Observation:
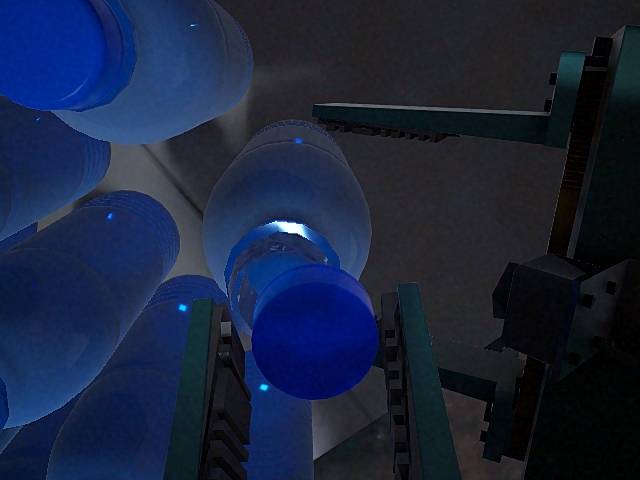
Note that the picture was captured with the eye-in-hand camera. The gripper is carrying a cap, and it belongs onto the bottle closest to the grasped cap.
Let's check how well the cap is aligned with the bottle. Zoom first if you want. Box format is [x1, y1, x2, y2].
[170, 160, 440, 430]
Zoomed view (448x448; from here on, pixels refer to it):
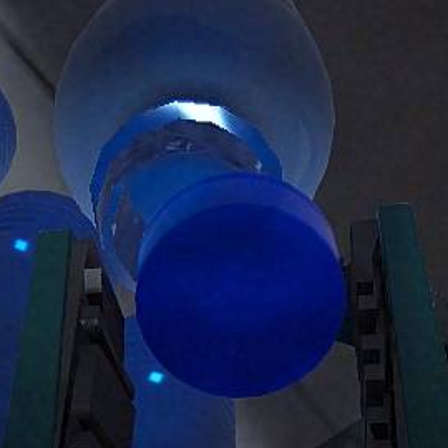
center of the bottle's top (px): [185, 232]
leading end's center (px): [238, 266]
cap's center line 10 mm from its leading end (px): [240, 296]
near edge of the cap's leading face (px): [241, 170]
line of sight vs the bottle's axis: 22°
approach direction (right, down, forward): [-0.03, -0.27, 0.96]
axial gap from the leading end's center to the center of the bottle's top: 1.0 mm
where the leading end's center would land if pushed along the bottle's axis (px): [238, 263]

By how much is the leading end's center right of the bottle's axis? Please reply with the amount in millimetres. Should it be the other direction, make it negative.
7.8

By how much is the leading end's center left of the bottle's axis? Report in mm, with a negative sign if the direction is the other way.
-7.8

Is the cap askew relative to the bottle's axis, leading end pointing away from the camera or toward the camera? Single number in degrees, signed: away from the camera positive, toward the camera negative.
0

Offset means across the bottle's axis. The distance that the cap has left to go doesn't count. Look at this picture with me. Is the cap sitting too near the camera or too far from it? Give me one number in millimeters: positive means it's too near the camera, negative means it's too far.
-4.6 mm

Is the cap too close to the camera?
No.
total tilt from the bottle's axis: 1°
